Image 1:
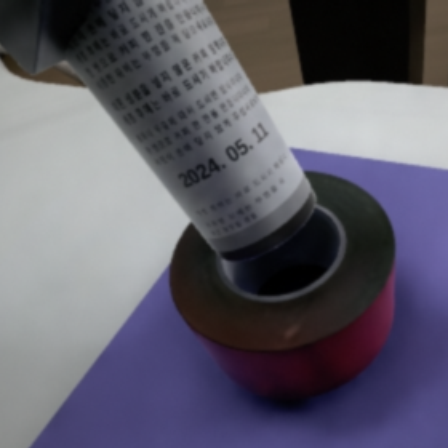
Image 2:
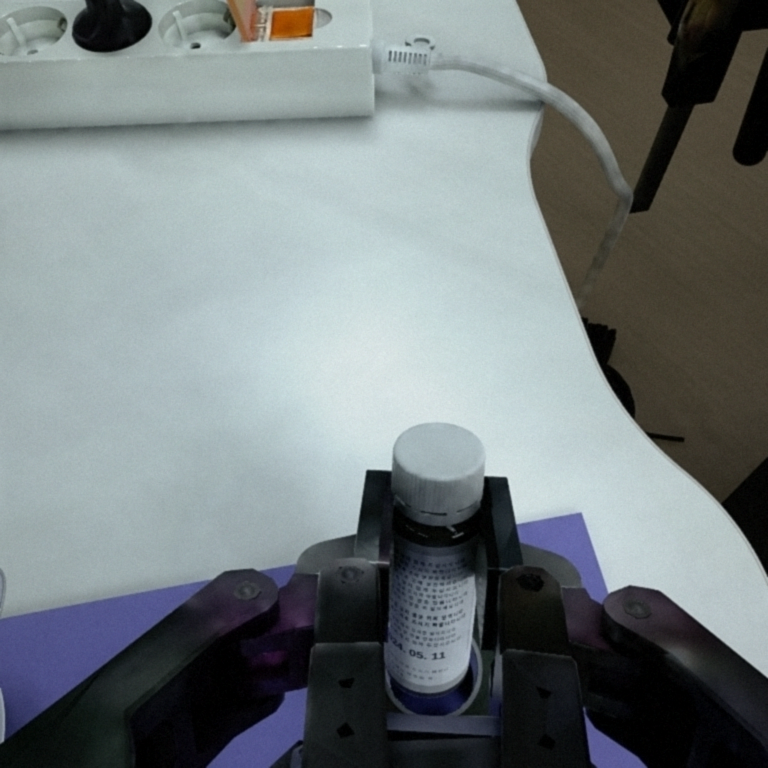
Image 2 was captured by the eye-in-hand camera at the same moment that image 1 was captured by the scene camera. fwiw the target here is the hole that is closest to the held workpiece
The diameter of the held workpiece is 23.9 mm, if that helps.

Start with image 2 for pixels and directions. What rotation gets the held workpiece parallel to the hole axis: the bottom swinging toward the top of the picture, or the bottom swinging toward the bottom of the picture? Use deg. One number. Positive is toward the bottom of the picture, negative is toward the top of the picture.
-26

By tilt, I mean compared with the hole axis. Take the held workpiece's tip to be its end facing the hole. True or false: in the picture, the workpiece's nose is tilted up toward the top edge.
False

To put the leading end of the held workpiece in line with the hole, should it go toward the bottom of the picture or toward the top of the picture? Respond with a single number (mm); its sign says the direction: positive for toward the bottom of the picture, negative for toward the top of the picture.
-0.4

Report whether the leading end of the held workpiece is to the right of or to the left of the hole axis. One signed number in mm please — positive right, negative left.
-1.6

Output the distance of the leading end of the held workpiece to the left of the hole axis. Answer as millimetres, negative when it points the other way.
+1.6

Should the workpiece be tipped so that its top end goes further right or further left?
left
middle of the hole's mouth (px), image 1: (280, 245)
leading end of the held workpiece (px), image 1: (269, 227)
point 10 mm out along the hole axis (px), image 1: (270, 214)
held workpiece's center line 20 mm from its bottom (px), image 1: (214, 146)
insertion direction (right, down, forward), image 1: [0.12, 0.67, 0.74]
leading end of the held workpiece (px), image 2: (426, 663)
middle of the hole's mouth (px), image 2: (431, 666)
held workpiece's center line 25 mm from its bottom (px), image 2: (429, 604)
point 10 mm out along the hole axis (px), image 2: (431, 660)
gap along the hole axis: 7.9 mm
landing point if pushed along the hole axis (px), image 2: (426, 667)
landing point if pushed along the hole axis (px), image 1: (277, 250)
